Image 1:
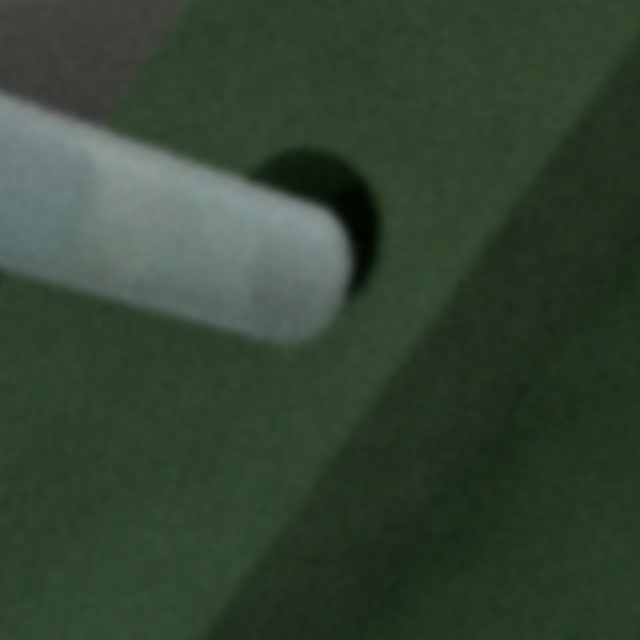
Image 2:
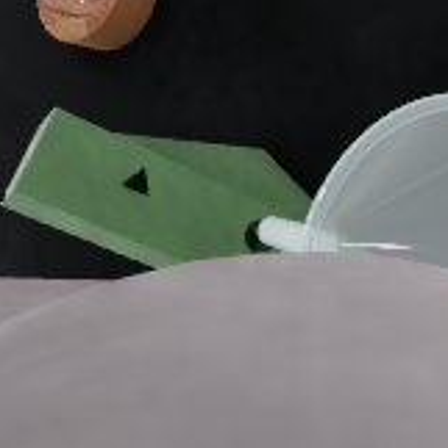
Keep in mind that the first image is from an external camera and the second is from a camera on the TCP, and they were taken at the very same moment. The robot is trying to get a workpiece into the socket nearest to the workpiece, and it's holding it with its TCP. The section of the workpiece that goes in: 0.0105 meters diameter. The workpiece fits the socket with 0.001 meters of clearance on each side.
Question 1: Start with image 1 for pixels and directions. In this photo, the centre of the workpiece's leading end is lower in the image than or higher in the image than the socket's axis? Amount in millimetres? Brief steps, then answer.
Leading end at (294, 274), socket at (302, 233)
Gap along the axis ≈ 3.2 mm
Pushed straight in, it lands at (313, 277)
Its miss has a component of 41.7 px down in the image
Scale that way ≈ 13.88 px/mm
Offset = 41.7 / 13.88 = 3.0 mm
Answer: lower, 3.0 mm
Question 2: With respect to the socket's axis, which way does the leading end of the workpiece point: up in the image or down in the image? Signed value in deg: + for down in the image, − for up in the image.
5
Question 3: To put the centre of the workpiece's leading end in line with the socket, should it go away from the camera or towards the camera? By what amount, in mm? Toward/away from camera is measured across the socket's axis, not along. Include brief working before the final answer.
Image 1: leading end at (294, 274), socket at (302, 233)
Image 2: leading end at (270, 230), socket at (259, 236)
Let g be the gap along the axis, d the offset away from image 1's camera, and s the offset downward in image 1
s ≈ 3.0 mm
In image 1 it looks 0.0 mm out along the axis: 0.45 g + 0.89 d - 0.01 s = 0.0
In image 2 it looks 4.3 mm out along the axis: 0.48 g - 0.13 d + 0.87 s = 4.3
Solving: g = 3.1 mm, d = -1.5 mm
Answer: away, 1.5 mm
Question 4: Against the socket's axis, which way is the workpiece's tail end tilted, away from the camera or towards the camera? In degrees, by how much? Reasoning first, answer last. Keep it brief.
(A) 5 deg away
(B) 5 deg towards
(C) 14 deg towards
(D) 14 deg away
If it were straight, the workpiece would be seen about 27° from end-on
It's seen about 41° from end-on
Its tail end leans 41 - 27 = 14° away from the camera, so its leading end points towards the camera
Answer: D
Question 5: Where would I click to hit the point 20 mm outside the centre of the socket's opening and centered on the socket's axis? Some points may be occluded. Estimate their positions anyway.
(172, 208)
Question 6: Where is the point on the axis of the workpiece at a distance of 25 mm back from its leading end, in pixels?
(55, 199)
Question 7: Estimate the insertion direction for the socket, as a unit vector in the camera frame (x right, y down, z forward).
[0.47, 0.06, 0.88]
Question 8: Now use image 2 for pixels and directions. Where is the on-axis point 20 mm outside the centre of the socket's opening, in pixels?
(287, 229)
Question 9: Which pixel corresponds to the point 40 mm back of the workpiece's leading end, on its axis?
(324, 247)
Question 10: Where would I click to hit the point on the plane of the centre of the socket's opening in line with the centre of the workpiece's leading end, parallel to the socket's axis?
(266, 231)
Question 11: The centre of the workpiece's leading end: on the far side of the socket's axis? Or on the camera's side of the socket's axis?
far side
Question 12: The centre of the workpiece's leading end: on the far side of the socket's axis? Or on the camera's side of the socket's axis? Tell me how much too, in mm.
far side, 3.2 mm
